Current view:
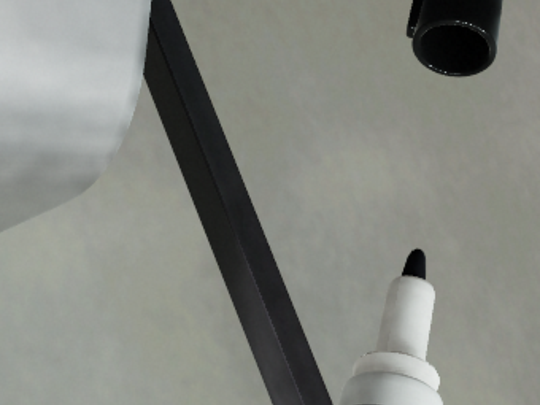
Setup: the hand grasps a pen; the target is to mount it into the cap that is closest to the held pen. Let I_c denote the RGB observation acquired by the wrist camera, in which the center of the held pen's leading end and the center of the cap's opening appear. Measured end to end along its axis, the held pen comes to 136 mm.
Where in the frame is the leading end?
(418, 250)

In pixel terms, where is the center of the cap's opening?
(453, 50)

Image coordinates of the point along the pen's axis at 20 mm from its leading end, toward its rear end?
(399, 357)

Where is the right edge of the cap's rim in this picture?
(488, 55)

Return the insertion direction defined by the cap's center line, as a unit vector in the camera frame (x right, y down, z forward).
[0.22, -0.85, 0.47]

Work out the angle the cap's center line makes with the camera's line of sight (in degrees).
49°

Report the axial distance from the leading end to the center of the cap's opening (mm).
34.5 mm

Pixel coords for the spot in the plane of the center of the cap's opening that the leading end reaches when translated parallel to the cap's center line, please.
(450, 81)

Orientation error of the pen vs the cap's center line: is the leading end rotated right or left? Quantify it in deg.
0°

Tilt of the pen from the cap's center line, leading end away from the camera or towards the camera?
Away

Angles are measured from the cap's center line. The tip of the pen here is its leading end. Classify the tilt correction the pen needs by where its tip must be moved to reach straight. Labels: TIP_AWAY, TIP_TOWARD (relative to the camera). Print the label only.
TIP_TOWARD

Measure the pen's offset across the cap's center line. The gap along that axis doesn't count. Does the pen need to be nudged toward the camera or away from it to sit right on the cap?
Toward it

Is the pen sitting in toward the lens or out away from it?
out
